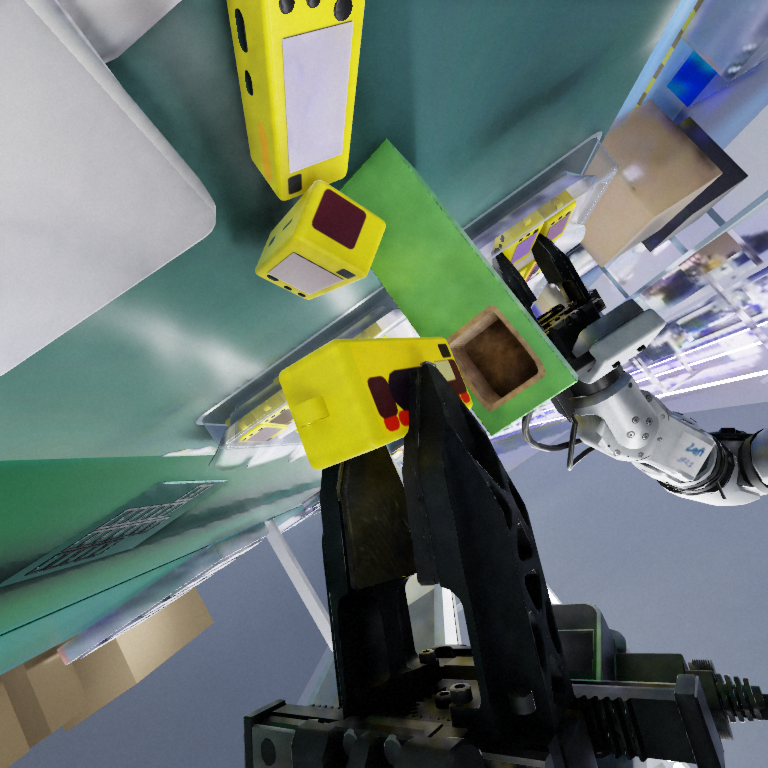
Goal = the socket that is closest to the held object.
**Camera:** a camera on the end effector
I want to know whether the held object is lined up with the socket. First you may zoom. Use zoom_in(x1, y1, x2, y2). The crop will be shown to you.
zoom_in(290, 240, 630, 580)
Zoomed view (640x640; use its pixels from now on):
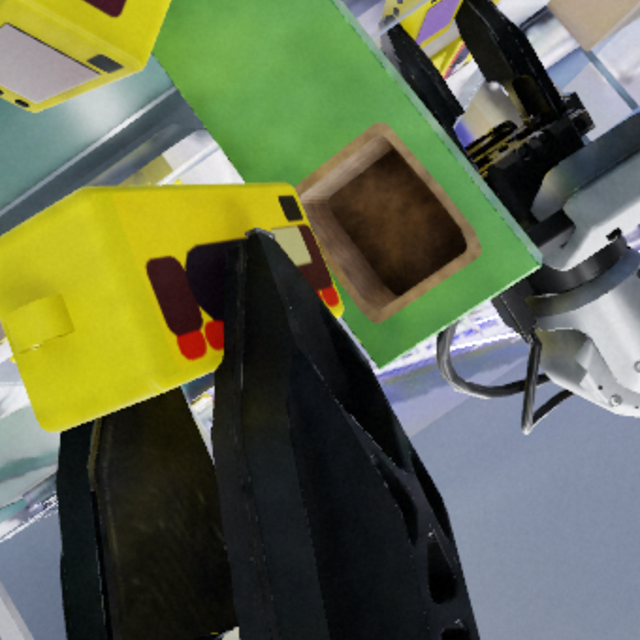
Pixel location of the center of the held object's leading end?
(274,266)
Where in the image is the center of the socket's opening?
(379,222)
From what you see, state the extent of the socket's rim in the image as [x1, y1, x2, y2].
[292, 129, 474, 314]
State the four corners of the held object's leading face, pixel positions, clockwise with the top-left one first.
(206,224), (294,180), (349,312), (256,348)
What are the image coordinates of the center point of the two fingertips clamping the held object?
(186,264)
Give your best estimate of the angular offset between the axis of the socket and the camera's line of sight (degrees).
11°
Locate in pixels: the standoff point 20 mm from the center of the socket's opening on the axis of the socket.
(357,225)
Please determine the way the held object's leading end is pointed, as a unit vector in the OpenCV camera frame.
[0.53, -0.10, 0.84]
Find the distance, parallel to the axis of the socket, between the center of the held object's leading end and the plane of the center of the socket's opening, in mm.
Hard to tell when looking along the axis: probably 11 to 29 mm. A look from the side would settle it.
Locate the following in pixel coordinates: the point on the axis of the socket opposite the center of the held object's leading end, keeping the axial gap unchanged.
(355,226)
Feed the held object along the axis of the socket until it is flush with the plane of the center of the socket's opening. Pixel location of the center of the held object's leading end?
(306,258)
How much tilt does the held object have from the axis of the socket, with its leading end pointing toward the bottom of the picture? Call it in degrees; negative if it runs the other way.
-2
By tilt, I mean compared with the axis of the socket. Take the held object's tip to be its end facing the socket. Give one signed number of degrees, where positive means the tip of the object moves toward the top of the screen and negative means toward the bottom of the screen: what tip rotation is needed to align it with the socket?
-2
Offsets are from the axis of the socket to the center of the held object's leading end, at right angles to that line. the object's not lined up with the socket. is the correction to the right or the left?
to the right
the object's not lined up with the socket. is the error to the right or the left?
to the left
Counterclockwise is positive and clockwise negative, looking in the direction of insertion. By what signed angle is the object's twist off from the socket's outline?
-13°
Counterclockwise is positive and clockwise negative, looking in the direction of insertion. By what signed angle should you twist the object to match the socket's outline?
+13°
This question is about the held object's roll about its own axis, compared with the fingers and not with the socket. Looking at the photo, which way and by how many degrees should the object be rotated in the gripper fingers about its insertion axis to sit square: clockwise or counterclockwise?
clockwise, 3°
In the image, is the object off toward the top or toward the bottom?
Bottom
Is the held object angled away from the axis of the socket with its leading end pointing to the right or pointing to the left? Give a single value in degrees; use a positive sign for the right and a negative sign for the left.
7
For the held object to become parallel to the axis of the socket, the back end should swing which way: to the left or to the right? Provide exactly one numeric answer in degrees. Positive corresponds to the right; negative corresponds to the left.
7
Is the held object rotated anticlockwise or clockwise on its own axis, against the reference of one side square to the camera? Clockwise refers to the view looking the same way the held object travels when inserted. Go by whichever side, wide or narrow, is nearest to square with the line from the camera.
anticlockwise
